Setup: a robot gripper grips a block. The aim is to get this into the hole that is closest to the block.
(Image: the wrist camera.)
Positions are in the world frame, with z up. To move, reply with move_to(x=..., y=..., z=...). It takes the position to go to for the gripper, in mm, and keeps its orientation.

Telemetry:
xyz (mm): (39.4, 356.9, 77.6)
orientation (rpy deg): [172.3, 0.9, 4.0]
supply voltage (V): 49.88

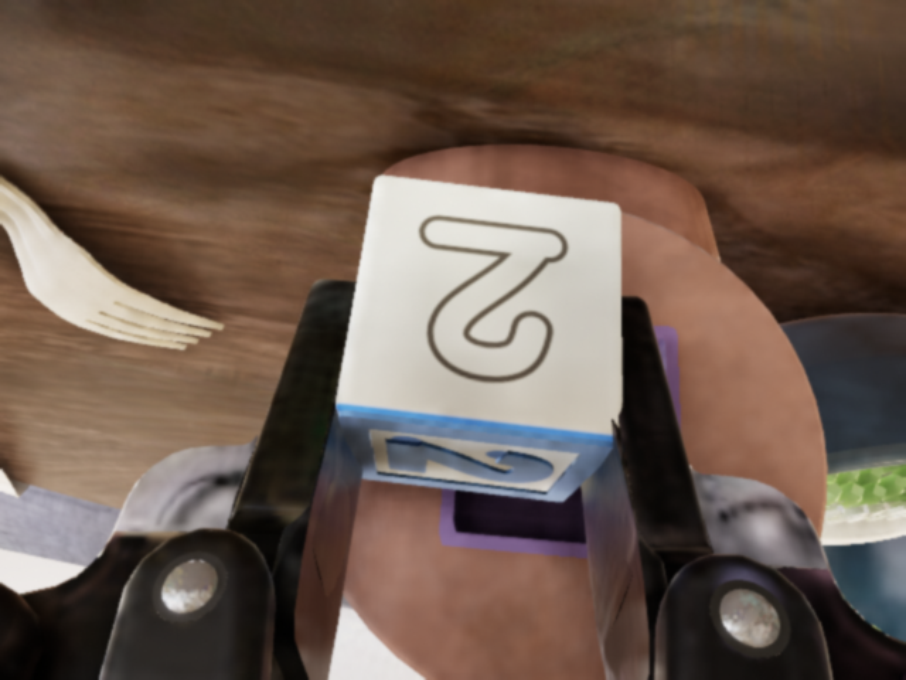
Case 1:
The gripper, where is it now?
(39.4, 356.9, 77.6)
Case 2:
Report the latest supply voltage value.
49.88 V
